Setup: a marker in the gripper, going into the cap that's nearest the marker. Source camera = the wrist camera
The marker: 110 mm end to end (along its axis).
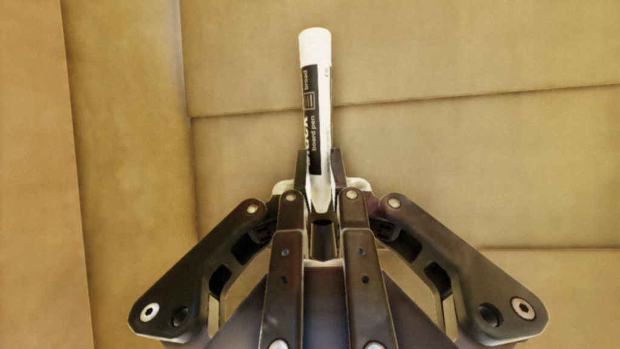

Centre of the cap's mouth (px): (322, 222)
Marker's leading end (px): (321, 210)
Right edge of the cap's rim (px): (332, 222)
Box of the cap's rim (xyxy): [312, 220, 332, 225]
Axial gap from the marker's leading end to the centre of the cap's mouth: 7.6 mm
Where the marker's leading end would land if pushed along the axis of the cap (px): (321, 221)

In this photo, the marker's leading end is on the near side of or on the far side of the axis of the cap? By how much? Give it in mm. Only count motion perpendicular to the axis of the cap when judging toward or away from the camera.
Hard to tell from this view: probably between 5.0 mm to the near side and 6.0 mm to the far side. I'd look again from closer, or from another side.

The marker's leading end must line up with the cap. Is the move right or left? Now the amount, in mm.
0.2 mm right

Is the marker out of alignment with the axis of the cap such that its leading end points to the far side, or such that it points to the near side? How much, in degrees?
12.2° to the far side

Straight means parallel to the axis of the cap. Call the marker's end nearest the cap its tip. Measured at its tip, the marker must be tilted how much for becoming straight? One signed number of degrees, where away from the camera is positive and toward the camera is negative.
-12.2°
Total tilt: 12.2°
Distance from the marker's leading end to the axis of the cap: 3.6 mm
